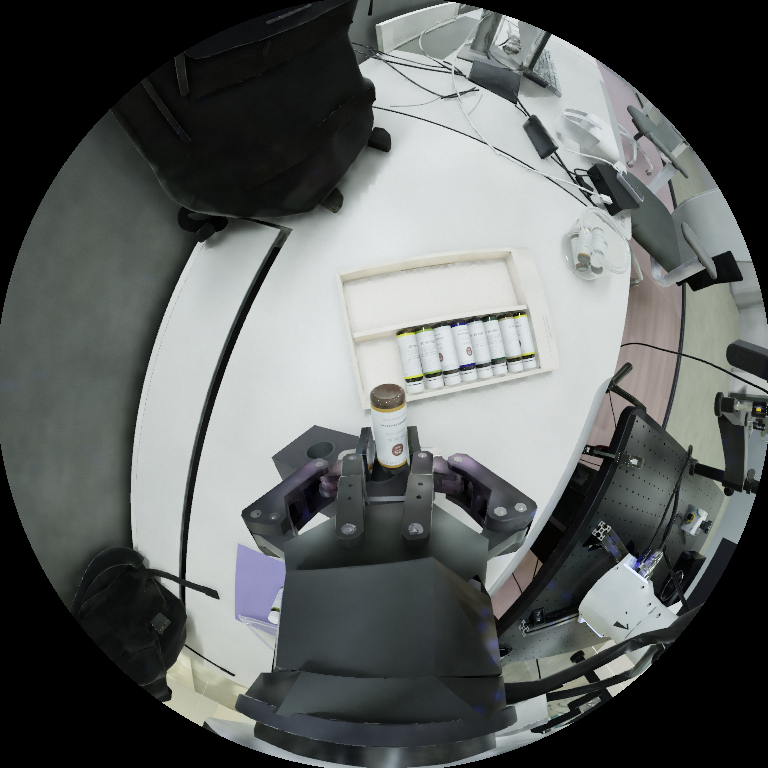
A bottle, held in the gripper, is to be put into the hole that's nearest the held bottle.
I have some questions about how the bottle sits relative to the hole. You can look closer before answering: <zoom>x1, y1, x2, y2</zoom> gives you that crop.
<zoom>330, 360, 500, 530</zoom>
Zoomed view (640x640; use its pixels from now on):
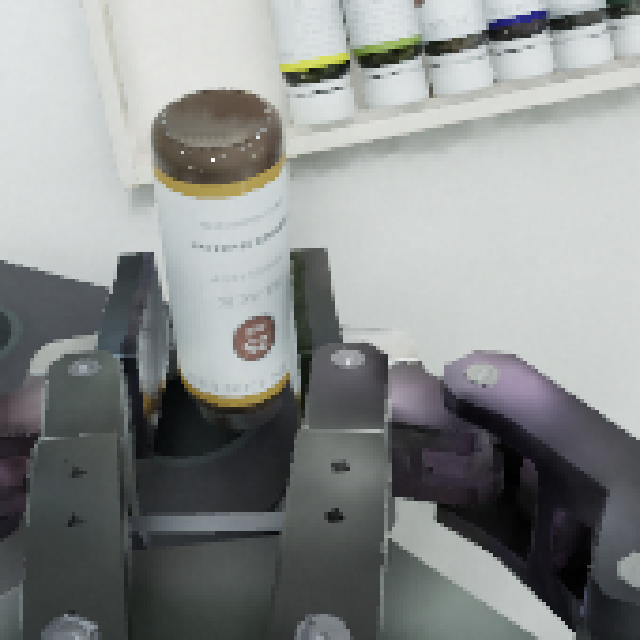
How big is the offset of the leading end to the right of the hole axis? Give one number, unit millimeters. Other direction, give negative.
10.8
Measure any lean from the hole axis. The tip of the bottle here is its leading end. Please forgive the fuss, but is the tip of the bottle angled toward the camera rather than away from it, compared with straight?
No
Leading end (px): (239, 398)
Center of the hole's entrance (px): (191, 414)
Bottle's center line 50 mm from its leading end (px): (223, 217)
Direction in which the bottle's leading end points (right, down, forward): [0.08, 0.85, 0.51]
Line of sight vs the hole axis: 49°
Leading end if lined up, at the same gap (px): (189, 406)
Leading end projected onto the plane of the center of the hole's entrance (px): (240, 406)
